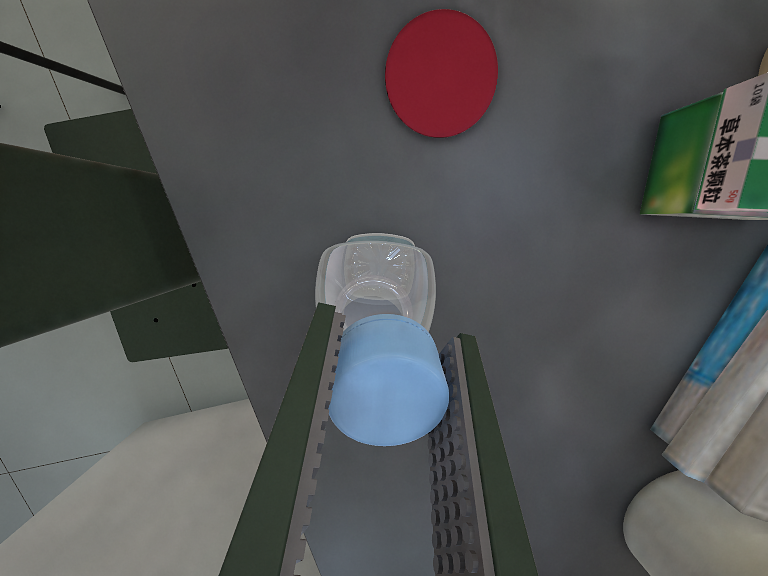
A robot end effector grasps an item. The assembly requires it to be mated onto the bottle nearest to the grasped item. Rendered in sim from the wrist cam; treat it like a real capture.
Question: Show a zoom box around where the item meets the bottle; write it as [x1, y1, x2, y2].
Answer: [260, 240, 490, 470]
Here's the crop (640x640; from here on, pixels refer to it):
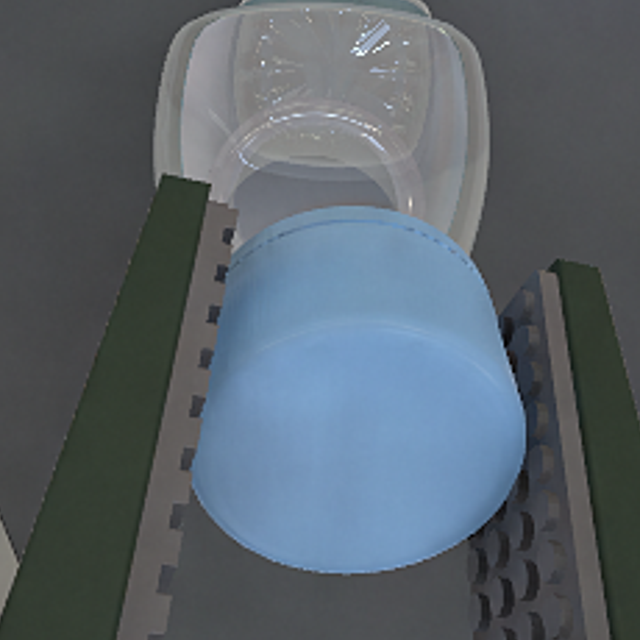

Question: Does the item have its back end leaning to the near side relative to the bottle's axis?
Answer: no

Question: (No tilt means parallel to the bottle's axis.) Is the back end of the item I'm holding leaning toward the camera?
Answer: No.

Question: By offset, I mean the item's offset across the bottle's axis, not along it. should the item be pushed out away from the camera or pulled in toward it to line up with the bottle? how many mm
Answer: pulled in toward the camera, 1.4 mm

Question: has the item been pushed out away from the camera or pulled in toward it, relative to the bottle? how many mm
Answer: pushed out away from the camera, 1.4 mm
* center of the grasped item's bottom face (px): [347, 328]
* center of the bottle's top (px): [314, 208]
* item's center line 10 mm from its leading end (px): [352, 393]
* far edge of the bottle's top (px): [307, 311]
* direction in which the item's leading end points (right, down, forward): [-0.05, -0.43, 0.90]
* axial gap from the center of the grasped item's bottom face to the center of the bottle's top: 38.0 mm
